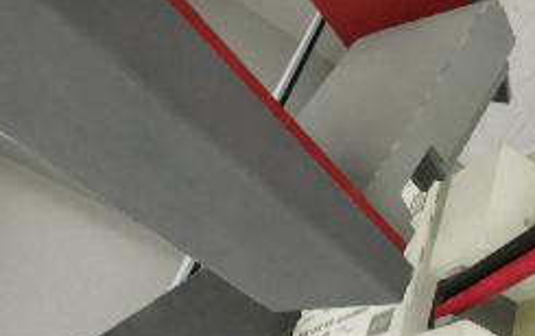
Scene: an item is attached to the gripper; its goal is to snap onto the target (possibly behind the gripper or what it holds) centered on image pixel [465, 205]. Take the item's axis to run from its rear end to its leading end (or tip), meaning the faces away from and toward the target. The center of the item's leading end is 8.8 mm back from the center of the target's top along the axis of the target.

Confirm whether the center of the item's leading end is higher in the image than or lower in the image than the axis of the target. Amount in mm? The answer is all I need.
lower, 1.9 mm
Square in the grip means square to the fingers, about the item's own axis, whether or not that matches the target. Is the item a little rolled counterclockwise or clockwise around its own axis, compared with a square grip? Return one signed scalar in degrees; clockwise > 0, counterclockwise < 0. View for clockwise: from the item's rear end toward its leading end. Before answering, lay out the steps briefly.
Across its leading end, its midline runs from (352, 276) to (455, 108)
Square in the fingers, that would run from (371, 278) to (437, 111)
So it's rolled about 12° clockwise
Answer: 12
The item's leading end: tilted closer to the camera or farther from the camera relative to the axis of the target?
farther
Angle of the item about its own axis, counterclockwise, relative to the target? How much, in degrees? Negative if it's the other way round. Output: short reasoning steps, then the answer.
Across its leading end, its midline runs from (352, 276) to (455, 108)
Matched to the target, that would run from (372, 278) to (436, 111)
So it's rolled about 12° clockwise
Answer: -12
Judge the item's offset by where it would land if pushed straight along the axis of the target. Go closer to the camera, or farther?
Closer.
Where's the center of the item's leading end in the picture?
(408, 185)
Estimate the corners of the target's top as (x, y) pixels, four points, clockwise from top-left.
(452, 174), (503, 138), (481, 246), (427, 272)
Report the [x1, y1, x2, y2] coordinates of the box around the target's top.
[427, 138, 503, 272]
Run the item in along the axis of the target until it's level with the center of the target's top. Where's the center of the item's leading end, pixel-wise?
(452, 212)
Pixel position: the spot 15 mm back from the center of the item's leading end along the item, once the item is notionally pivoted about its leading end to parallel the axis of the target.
(327, 137)
